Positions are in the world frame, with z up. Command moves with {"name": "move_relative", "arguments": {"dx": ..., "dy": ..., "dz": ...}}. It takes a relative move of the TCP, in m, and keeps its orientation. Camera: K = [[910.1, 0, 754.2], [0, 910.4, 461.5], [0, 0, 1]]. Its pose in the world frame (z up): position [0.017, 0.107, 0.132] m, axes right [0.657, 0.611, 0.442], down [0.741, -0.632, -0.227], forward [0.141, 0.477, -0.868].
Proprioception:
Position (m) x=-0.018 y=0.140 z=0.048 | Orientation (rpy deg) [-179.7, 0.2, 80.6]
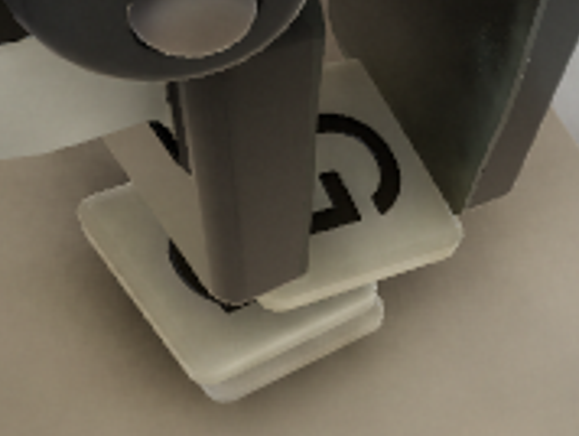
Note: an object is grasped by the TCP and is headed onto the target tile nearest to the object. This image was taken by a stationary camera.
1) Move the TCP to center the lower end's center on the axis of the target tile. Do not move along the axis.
{"name": "move_relative", "arguments": {"dx": -0.002, "dy": -0.008, "dz": 0.000}}
